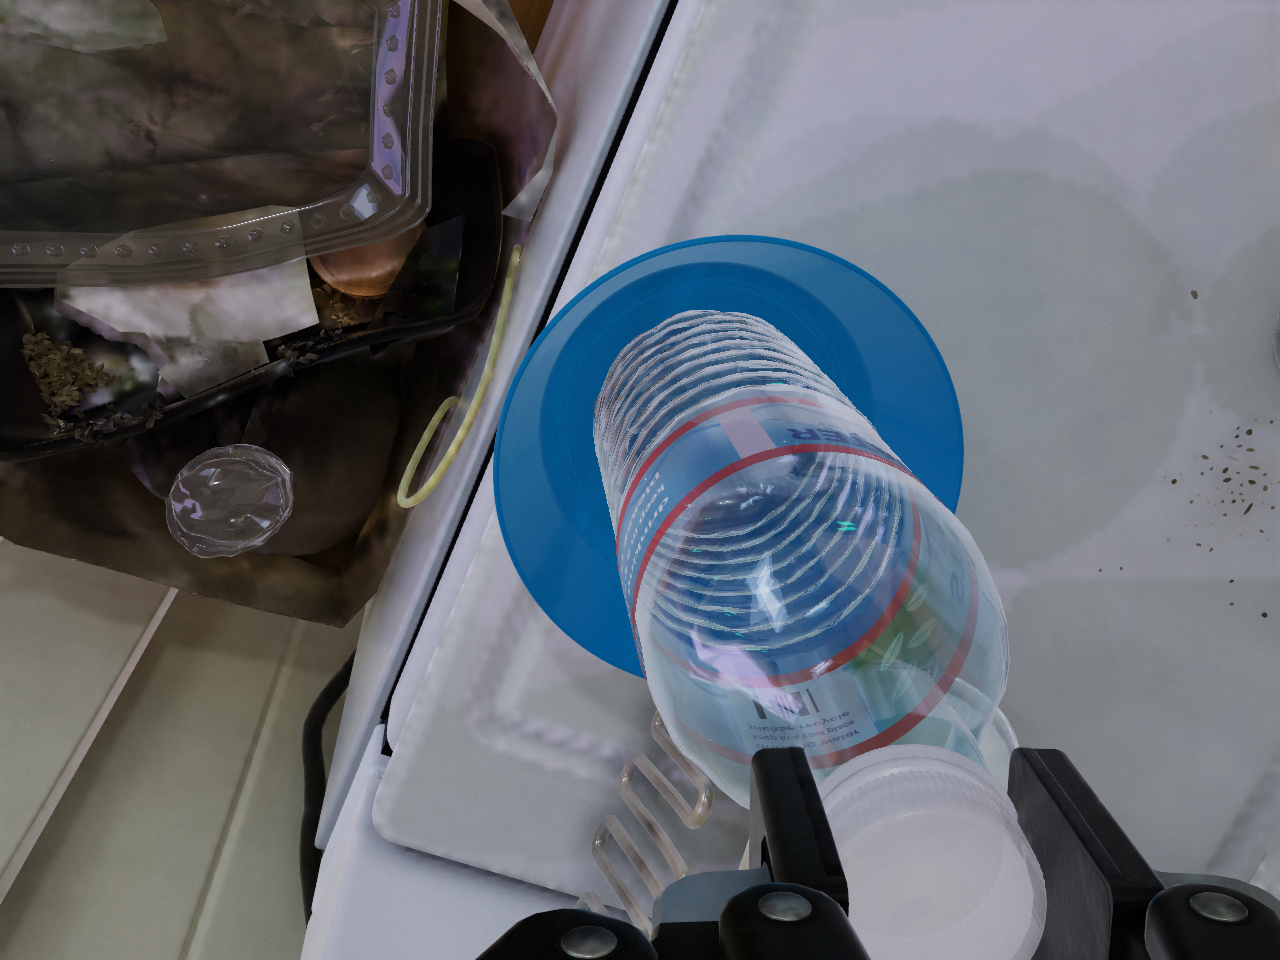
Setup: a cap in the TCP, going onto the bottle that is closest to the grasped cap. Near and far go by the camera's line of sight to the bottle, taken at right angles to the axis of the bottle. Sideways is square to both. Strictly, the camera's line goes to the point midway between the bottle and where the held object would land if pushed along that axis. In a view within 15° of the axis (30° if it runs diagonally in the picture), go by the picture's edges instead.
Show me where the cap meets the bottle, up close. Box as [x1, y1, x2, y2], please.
[610, 430, 1140, 960]
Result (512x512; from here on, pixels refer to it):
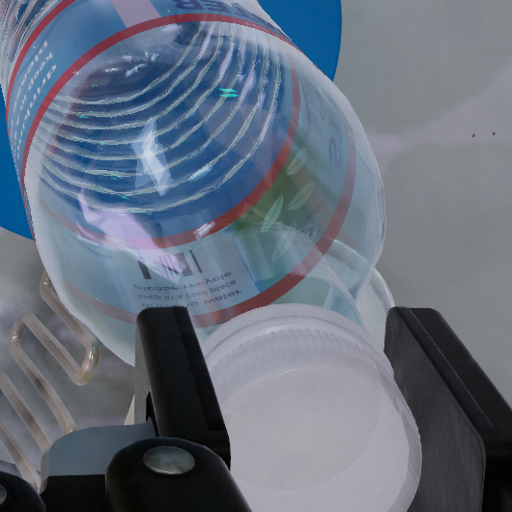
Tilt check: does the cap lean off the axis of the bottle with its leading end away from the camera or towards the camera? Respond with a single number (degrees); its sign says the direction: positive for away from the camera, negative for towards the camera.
9
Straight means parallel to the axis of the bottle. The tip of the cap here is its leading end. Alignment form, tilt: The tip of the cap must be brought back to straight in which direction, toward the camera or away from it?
The tip must be brought back 9° toward the camera.
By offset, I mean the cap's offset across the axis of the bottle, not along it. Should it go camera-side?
No.
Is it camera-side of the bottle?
Yes.
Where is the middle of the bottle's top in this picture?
(285, 349)
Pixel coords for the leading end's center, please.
(286, 406)
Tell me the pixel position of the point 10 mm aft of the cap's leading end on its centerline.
(302, 446)
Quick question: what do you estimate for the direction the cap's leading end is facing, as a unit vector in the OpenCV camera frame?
[0.01, -0.21, 0.98]
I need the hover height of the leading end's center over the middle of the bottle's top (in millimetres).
19.4
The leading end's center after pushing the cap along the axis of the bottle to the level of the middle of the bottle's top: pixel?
(245, 327)
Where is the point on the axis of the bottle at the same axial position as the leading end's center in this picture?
(330, 429)
